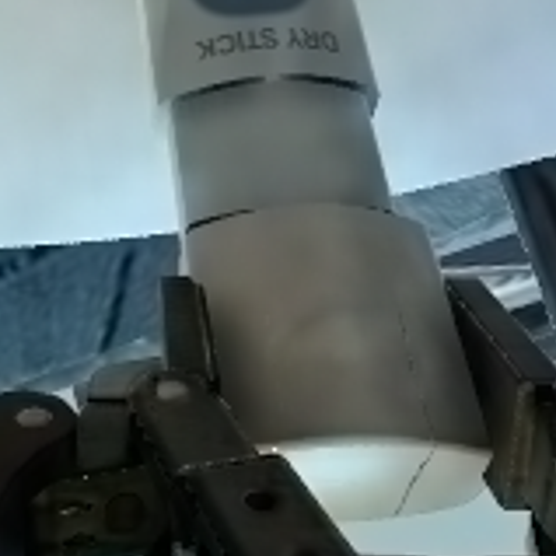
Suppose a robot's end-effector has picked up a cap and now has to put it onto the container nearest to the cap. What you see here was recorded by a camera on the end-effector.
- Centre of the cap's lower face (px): (300, 255)
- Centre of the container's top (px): (287, 238)
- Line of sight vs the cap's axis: 53°
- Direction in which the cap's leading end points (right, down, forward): [0.01, -0.75, 0.66]
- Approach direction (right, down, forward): [-0.06, -0.86, 0.50]
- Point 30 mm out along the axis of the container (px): (316, 390)
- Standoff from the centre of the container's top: 4 mm
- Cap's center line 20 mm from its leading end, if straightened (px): (320, 357)
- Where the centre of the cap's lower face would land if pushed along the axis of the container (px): (296, 236)
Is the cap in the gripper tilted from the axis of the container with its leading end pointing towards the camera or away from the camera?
Away
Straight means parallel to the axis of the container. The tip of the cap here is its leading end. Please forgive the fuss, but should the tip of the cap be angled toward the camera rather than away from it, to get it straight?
Yes
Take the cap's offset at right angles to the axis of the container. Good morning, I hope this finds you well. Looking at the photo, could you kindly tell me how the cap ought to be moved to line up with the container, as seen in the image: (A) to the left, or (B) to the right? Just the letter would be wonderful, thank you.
A
